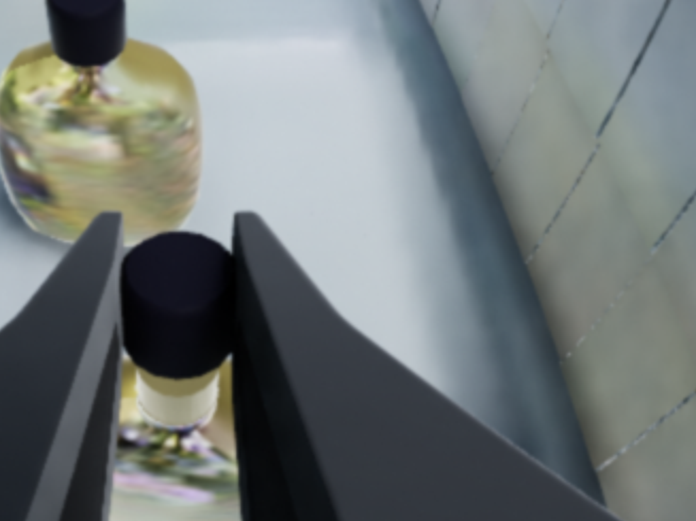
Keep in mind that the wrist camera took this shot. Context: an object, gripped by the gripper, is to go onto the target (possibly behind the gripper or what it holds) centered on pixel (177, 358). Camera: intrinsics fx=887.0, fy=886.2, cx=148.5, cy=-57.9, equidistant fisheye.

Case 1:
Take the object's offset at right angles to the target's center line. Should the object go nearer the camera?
Yes
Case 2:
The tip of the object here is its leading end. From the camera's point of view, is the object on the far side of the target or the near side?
The far side
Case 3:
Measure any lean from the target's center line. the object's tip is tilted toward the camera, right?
yes
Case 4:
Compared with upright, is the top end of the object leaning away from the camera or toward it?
away
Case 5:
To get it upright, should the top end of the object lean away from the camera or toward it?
toward
